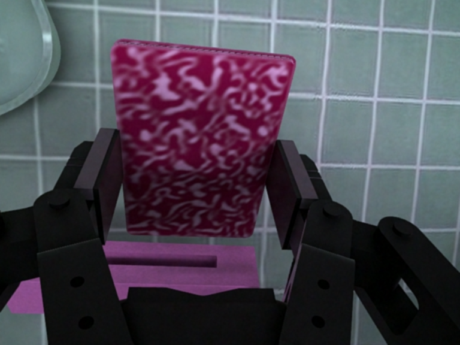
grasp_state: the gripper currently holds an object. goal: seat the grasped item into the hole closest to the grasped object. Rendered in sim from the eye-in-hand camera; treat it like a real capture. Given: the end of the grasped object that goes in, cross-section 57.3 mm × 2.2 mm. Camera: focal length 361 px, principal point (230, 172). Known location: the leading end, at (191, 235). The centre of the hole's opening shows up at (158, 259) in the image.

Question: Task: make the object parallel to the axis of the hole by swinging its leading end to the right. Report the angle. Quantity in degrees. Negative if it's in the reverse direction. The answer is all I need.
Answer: -1

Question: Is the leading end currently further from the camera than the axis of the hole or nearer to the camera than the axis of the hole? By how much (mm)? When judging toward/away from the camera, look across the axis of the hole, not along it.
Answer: 8.6 mm nearer

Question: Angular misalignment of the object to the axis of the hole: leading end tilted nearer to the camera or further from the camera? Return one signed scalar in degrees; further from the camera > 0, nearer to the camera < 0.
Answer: -1

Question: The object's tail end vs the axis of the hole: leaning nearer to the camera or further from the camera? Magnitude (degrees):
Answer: 1° further

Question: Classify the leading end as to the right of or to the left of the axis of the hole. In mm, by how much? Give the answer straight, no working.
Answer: 15.2 mm right

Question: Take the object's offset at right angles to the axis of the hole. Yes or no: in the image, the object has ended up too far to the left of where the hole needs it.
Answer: No

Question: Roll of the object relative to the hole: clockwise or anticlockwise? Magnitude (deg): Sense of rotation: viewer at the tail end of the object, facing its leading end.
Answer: 0°

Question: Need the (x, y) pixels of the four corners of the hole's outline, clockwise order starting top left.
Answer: (98, 251), (216, 255), (217, 267), (95, 264)

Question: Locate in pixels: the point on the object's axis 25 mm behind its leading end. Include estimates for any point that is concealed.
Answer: (194, 196)

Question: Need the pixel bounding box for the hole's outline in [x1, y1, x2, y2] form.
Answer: [95, 251, 217, 267]

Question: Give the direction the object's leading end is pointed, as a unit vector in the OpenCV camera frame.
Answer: [-0.13, 0.75, 0.64]

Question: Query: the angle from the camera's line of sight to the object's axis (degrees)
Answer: 39

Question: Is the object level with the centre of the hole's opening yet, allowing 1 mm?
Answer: No

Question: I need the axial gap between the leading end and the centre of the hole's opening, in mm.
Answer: 32.4

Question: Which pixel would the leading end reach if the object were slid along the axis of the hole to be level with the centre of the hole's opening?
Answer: (186, 274)
